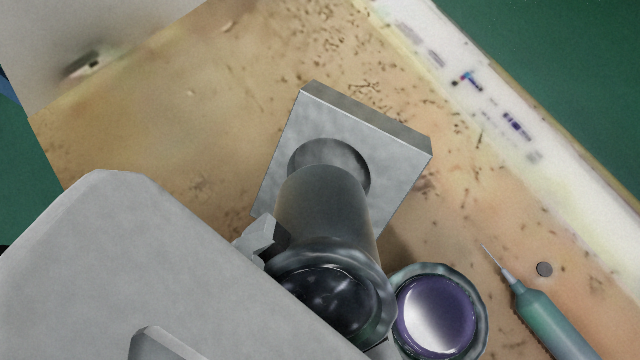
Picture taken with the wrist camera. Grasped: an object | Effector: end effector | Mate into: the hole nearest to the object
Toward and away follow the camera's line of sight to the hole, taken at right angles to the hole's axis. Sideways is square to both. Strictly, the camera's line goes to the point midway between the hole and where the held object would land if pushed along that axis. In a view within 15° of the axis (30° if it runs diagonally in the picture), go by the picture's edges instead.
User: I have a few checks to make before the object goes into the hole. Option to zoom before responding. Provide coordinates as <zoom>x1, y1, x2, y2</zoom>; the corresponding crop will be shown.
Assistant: <zoom>170, 90, 430, 350</zoom>
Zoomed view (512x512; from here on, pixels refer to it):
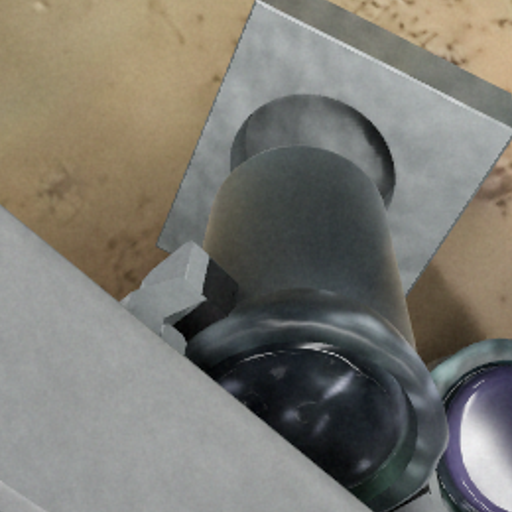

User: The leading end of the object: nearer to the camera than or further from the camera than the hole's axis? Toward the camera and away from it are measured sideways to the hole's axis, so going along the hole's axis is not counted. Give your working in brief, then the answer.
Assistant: Leading end at (298, 220), hole at (310, 174)
Gap along the axis ≈ 17.0 mm
Pushed straight in, it lands at (308, 198)
Its miss has a component of 22.5 px further from the camera
Scale that way ≈ 2.43 px/mm
Offset = 22.5 / 2.43 = 9.3 mm
Answer: Further

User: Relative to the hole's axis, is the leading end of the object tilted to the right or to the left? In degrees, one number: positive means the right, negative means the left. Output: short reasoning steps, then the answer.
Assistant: Leading end at (298, 220)
50 mm back along its center line: (297, 310)
If it were straight, that would be at (259, 306)
The difference has a component of 36.3 px to the right
At about 3.58 px/mm, that's 36.3 / 3.58 = 10.1 mm
Its tail end leans asin(10.1 / 50) = 12° that way, so its leading end points to the left
Answer: -12

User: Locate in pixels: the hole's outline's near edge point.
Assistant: (343, 102)

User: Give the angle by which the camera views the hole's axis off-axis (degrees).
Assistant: 28 degrees

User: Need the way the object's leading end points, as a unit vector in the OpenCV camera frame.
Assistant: [0.01, -0.45, 0.90]

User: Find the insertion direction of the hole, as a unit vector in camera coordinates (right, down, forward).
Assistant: [0.22, -0.43, 0.88]

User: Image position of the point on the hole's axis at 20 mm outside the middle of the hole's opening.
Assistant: (298, 199)
